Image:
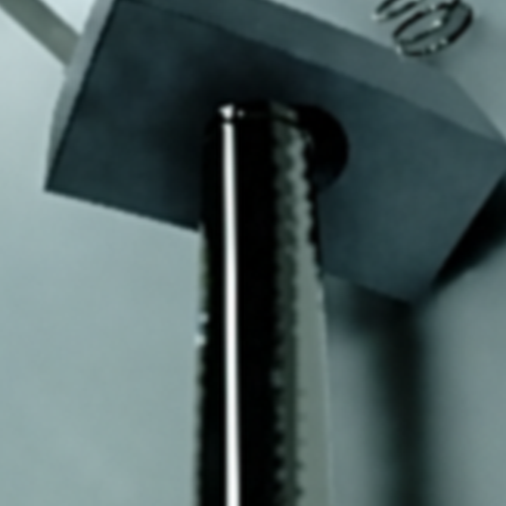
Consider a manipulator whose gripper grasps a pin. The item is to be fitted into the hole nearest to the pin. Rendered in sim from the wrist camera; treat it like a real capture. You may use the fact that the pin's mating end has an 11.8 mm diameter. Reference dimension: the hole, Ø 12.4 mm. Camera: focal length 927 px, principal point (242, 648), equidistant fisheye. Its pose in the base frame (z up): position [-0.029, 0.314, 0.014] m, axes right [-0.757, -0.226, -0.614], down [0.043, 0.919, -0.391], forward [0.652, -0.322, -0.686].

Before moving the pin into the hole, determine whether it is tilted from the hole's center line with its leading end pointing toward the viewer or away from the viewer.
toward
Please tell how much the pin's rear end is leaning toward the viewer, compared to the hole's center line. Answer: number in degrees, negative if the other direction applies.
-14.4
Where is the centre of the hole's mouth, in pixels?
(295, 153)
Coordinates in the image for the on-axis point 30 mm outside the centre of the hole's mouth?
(350, 291)
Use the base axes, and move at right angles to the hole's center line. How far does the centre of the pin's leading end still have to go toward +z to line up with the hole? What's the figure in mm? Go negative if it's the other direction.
-5.3
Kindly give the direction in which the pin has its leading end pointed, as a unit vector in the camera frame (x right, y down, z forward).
[0.00, -0.95, 0.30]
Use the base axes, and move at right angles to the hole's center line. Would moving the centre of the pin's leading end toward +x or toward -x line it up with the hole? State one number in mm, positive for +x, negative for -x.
-1.5
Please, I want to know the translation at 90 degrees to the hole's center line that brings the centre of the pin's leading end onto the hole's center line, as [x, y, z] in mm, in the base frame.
[-1.5, -0.7, -5.3]
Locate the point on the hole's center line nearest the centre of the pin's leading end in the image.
(298, 162)
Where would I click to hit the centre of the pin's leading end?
(257, 139)
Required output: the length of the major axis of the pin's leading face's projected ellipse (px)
109
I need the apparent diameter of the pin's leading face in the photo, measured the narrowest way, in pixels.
78
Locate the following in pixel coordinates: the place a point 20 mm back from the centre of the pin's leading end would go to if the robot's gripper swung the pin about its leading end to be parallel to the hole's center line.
(286, 223)
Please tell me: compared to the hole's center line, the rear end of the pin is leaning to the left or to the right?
left
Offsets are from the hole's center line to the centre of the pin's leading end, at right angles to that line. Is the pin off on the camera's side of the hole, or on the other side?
the camera's side
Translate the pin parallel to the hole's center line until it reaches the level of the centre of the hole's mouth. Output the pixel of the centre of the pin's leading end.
(254, 130)
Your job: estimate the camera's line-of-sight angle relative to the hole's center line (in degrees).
26.3
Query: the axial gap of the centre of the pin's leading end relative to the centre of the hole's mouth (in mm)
2.5
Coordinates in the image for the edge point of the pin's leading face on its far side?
(275, 175)
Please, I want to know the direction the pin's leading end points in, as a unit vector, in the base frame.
[0.16, -0.97, 0.16]
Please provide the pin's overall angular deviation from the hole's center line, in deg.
18.6
